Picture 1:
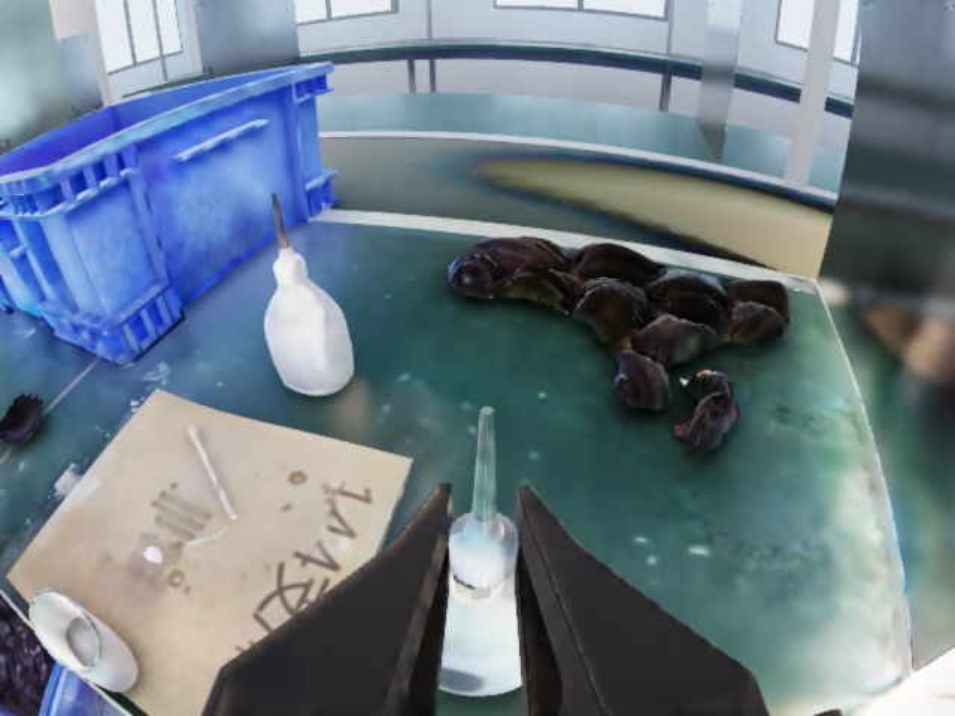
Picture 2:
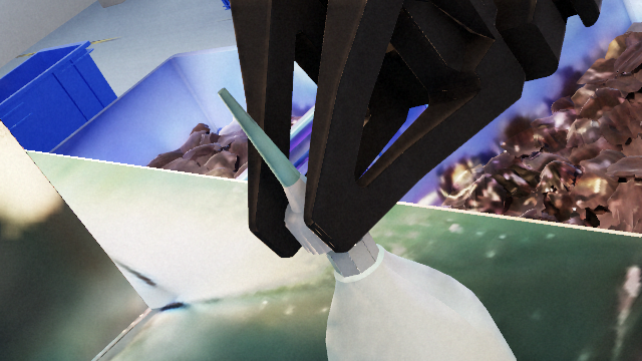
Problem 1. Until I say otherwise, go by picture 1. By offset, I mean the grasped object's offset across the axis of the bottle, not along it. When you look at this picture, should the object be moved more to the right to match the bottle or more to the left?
left

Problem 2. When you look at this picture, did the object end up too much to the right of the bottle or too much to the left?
right

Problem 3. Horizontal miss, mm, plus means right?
1.9 mm

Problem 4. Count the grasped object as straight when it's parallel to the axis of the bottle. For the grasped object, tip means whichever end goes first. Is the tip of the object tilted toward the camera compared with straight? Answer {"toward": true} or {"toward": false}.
{"toward": true}

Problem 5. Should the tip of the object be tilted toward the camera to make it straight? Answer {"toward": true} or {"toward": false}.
{"toward": false}

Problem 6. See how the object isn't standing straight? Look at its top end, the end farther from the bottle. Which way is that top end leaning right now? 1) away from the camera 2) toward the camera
1
